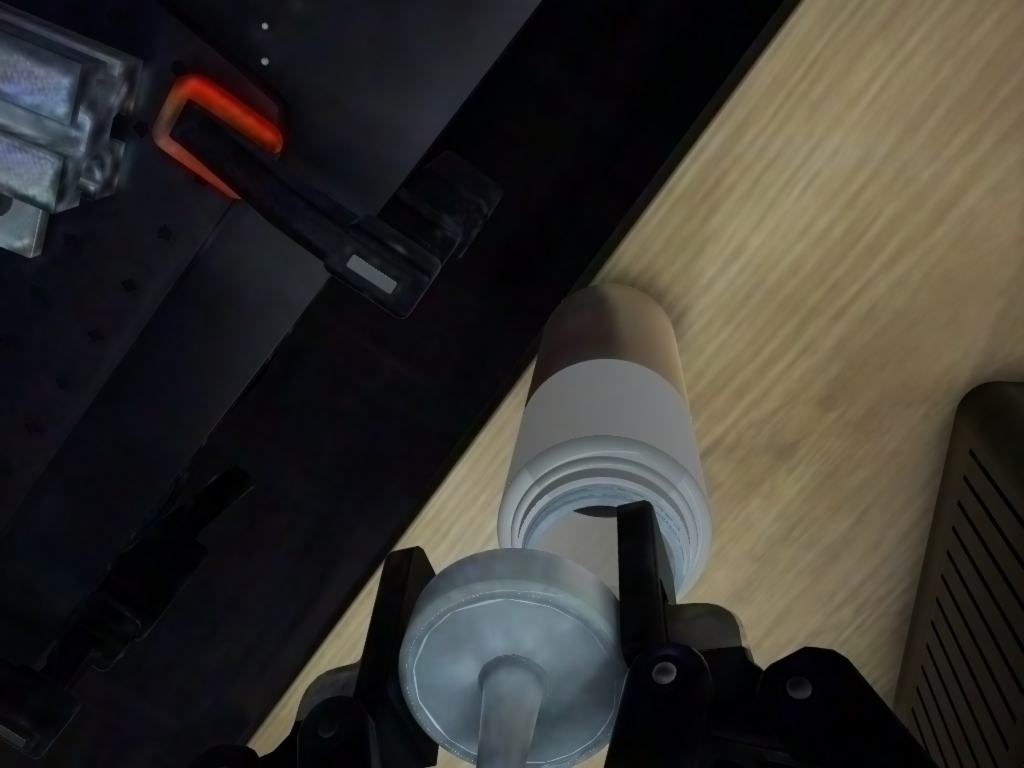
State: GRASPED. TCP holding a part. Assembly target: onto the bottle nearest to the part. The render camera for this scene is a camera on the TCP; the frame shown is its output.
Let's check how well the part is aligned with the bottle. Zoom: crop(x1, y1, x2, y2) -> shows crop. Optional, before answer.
crop(280, 278, 770, 768)
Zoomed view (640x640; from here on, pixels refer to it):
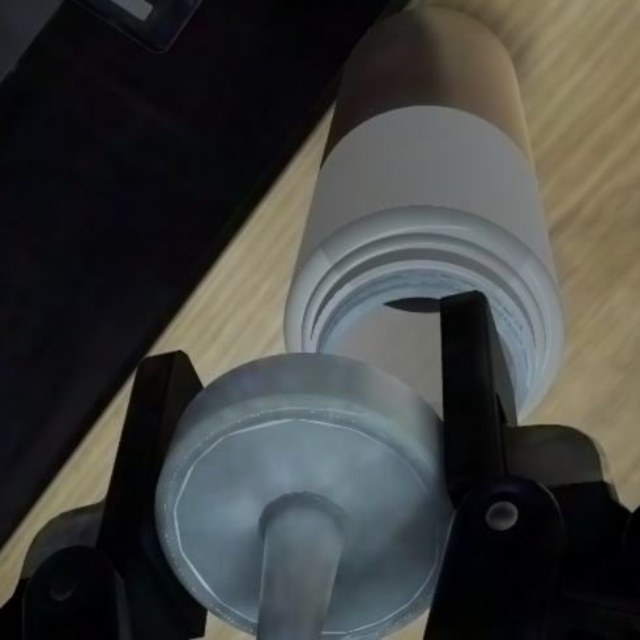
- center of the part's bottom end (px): (314, 479)
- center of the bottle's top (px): (421, 380)
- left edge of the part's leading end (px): (168, 462)
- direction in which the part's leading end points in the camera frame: [0.11, -0.36, 0.93]
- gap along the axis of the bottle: 34.4 mm
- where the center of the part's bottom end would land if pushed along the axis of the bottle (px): (334, 347)
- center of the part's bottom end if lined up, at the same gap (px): (417, 517)
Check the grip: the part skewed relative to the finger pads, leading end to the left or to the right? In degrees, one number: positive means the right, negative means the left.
0
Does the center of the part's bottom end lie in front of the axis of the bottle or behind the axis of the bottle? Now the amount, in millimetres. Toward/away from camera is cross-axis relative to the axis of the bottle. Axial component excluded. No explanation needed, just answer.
in front, 4.4 mm
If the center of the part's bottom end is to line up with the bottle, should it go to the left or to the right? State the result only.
right
